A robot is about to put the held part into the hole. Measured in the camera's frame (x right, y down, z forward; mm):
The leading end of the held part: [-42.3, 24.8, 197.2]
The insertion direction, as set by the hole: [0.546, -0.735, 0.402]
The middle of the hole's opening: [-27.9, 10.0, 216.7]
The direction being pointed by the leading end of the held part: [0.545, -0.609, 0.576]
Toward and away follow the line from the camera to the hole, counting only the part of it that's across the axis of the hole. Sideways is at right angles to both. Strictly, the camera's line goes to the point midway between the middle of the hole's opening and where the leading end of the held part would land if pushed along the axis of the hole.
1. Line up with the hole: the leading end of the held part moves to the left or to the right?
right
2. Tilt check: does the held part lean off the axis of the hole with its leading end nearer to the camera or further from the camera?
further
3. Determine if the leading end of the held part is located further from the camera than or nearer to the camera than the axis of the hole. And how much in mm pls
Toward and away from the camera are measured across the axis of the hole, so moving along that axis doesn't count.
nearer, 9.4 mm
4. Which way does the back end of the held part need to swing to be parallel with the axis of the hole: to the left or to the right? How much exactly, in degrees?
right, 5.3°
